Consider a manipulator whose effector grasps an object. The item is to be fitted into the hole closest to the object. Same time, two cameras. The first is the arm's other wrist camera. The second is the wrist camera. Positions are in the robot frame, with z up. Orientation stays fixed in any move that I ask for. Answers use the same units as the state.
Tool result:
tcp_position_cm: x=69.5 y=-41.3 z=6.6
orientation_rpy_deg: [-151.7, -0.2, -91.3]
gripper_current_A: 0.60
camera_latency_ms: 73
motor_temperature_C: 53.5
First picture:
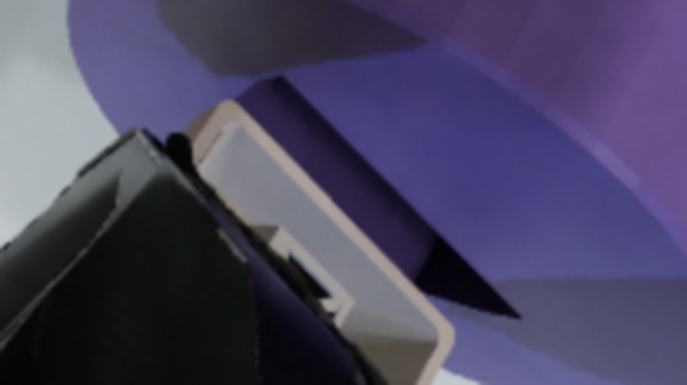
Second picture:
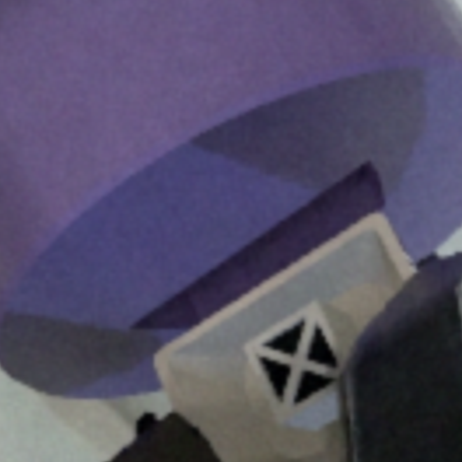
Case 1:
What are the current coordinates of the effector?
x=69.5 y=-41.3 z=6.6
